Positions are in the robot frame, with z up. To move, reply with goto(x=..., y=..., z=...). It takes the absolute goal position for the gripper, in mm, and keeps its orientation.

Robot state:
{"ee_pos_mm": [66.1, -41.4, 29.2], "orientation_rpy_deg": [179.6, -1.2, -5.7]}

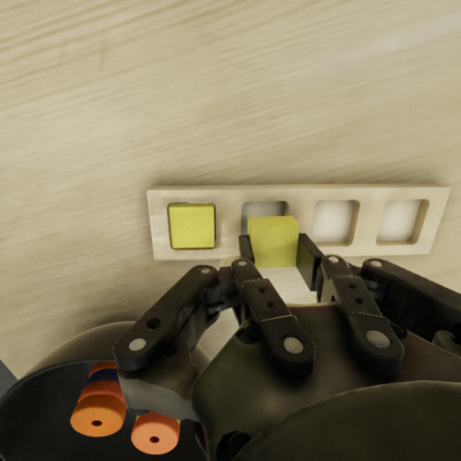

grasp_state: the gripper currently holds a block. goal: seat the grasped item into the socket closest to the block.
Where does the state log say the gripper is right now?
[66.1, -41.4, 29.2]
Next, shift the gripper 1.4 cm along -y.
goto(x=66.1, y=-55.4, z=29.2)
